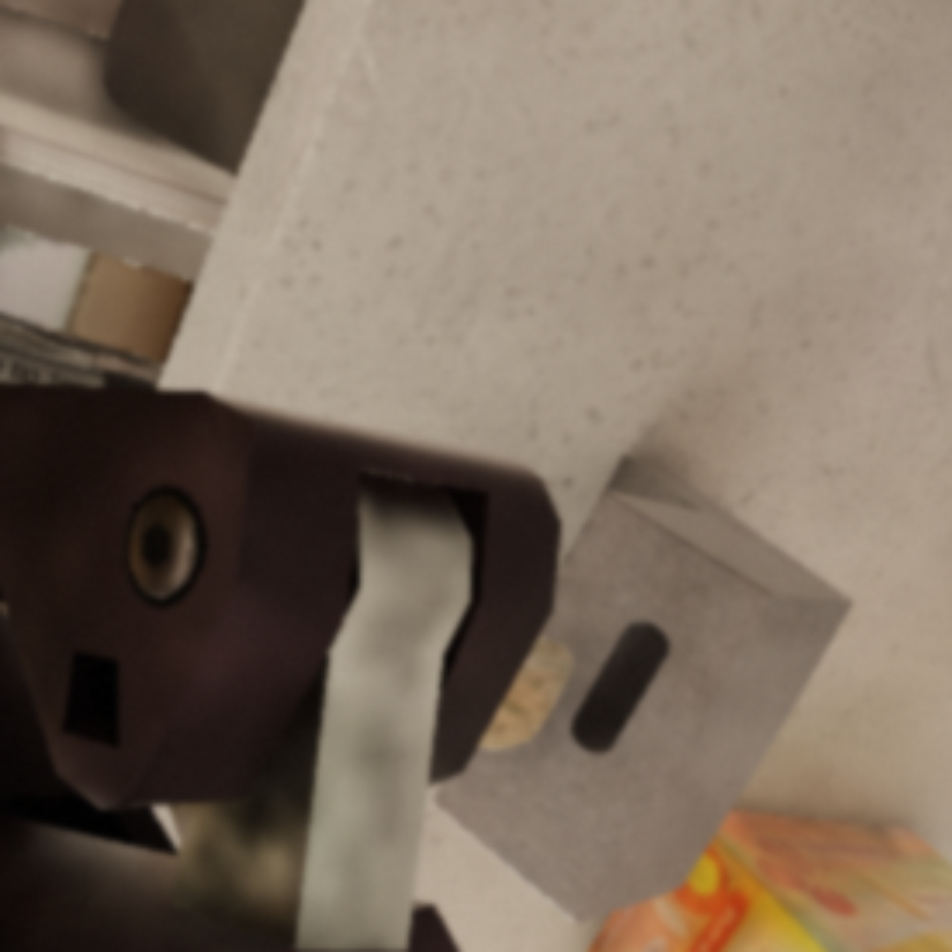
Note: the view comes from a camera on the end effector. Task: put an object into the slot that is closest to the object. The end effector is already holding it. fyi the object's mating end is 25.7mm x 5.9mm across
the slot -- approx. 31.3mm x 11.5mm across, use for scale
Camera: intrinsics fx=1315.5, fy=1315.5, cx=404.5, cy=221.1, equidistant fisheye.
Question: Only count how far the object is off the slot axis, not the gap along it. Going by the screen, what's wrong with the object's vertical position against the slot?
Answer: It's low
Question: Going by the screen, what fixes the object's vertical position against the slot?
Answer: Bring it higher
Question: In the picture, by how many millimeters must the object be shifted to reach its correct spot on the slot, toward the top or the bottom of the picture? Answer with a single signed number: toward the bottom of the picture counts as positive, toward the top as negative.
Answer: -1.1 mm
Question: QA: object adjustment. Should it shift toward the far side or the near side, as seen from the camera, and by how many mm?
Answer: Near side, 7.7 mm
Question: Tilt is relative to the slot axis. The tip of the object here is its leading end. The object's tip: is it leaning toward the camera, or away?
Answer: toward
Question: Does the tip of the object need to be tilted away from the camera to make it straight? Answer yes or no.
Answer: yes
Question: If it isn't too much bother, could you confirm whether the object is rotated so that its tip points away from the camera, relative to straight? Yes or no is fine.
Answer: No
